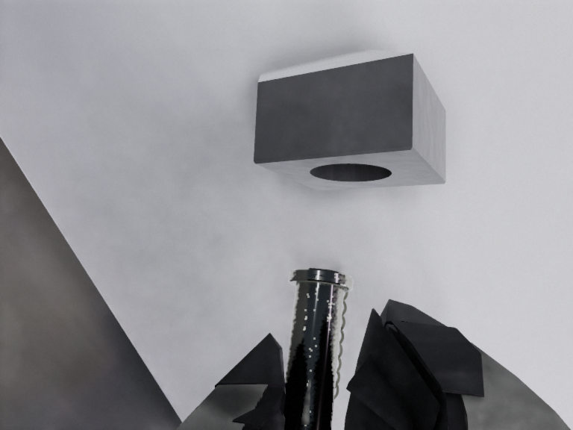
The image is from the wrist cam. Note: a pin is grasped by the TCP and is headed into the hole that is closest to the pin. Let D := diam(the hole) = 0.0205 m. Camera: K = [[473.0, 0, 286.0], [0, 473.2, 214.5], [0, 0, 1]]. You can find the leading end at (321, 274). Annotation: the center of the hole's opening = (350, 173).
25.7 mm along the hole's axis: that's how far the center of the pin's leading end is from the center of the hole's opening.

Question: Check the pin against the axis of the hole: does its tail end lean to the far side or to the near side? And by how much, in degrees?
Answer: 10° to the near side

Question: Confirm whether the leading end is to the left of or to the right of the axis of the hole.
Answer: left

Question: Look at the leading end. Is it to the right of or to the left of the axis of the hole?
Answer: left

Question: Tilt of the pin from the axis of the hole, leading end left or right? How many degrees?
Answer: 4° right
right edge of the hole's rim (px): (391, 174)
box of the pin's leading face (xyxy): [289, 267, 353, 281]
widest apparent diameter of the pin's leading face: 64 px
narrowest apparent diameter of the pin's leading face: 12 px
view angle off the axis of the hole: 77°
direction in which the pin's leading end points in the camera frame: [0.13, -0.95, 0.29]
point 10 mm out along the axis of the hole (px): (349, 212)
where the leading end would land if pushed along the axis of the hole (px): (325, 172)
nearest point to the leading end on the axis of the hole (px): (347, 275)
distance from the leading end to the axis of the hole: 6 mm
